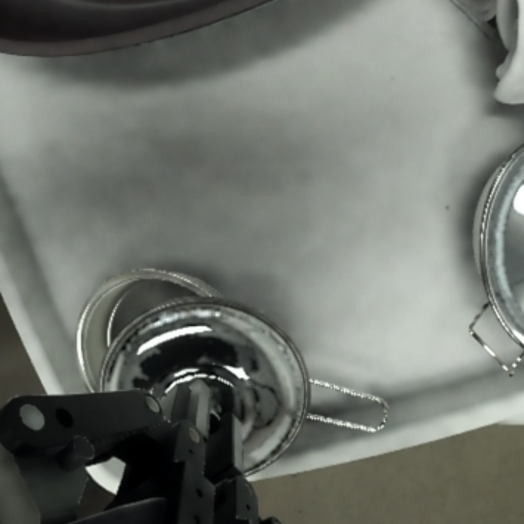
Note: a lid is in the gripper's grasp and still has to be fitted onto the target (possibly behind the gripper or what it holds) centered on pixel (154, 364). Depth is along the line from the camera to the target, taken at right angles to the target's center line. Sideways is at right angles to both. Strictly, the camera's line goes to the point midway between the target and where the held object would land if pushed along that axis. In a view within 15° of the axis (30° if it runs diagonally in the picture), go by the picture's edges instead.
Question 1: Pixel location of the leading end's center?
(203,399)
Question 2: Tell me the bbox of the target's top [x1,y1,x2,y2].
[73, 270, 248, 447]
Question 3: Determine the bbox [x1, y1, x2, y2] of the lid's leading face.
[98, 295, 309, 481]
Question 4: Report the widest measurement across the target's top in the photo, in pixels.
191 px
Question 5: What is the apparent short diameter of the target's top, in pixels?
160 px
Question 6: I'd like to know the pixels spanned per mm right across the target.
2.0
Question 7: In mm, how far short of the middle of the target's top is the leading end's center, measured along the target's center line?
23.2 mm
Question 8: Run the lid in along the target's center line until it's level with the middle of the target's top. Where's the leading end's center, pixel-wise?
(218,378)
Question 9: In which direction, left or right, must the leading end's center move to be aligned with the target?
Left
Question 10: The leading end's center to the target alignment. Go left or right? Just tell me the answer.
Left
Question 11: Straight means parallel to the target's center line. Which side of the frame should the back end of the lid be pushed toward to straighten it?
Left
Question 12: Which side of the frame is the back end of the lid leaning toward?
Right
